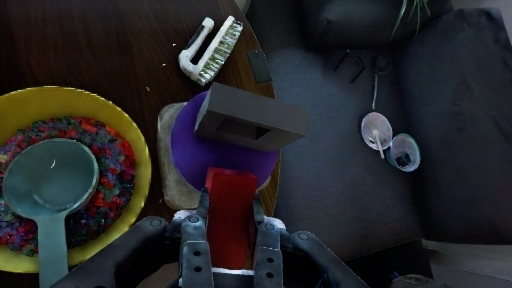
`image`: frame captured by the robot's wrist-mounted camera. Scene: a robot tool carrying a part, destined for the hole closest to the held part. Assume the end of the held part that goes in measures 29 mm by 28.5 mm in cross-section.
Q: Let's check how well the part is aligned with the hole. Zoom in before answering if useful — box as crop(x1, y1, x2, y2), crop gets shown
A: crop(120, 30, 370, 280)
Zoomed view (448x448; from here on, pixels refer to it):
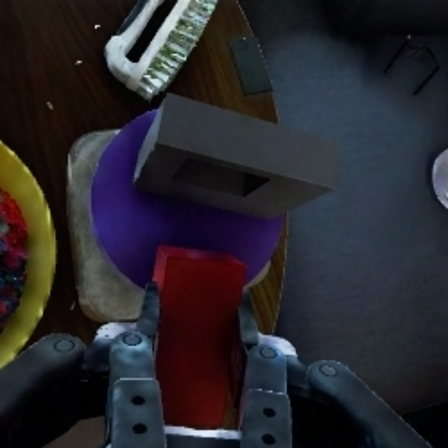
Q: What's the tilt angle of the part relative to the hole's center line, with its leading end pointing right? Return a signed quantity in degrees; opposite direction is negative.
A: -1
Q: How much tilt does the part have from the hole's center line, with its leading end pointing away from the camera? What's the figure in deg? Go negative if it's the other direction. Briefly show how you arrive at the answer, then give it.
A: If it were straight, the part would be seen about 81° from end-on
It's seen about 97° from end-on
Its tail end leans 97 - 81 = 16° farther from the camera, so its leading end points closer to the camera
So: -16
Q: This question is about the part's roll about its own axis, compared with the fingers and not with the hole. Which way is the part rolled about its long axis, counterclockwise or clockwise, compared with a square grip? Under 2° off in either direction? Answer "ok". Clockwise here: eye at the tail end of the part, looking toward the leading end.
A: clockwise
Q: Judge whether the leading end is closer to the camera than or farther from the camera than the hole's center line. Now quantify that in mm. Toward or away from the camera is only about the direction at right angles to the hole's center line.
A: Unclear from this view: probably between 7.0 mm closer and 3.0 mm farther. I'd look again from closer, or from another side.
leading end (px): (200, 254)
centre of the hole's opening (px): (218, 179)
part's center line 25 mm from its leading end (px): (190, 319)
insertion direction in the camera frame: [0.15, -0.95, 0.26]
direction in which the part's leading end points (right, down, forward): [0.15, -0.99, -0.02]
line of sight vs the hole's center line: 73°
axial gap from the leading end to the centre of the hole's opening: 30.4 mm
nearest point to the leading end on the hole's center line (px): (204, 255)
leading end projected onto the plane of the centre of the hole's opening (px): (213, 178)
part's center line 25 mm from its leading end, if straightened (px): (188, 321)
